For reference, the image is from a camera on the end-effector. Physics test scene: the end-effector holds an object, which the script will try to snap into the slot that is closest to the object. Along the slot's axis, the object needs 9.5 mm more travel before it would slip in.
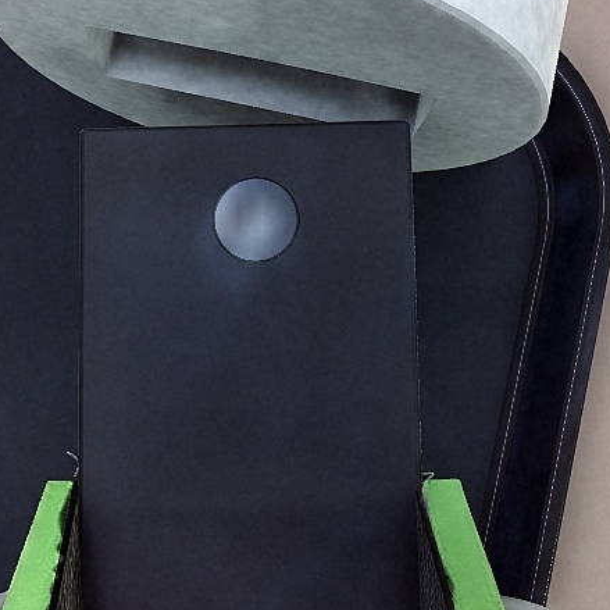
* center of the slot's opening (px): (257, 85)
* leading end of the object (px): (244, 137)
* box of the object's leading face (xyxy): [78, 117, 411, 154]
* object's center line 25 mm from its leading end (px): (247, 271)
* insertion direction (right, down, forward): [0.22, -0.97, 0.12]
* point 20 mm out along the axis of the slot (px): (234, 188)
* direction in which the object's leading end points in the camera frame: [-0.02, -0.99, 0.10]
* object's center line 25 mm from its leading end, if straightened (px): (215, 267)
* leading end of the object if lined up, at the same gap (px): (246, 133)
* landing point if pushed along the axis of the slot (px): (255, 89)

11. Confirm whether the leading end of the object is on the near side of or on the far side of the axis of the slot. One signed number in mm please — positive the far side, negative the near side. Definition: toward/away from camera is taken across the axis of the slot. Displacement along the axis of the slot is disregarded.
2.6

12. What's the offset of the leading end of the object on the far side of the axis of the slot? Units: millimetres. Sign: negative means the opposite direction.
2.6

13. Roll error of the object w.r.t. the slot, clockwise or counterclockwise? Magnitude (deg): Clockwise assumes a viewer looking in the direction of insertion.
1° counterclockwise

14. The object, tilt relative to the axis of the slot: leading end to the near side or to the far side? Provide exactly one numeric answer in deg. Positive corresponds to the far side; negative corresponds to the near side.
-1

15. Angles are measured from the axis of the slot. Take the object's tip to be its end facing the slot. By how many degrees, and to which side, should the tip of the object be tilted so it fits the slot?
13° to the right

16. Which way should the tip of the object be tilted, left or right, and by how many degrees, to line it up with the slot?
Right, 13 degrees

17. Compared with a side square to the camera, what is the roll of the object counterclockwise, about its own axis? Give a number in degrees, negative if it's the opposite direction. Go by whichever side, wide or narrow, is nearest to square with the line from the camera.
1
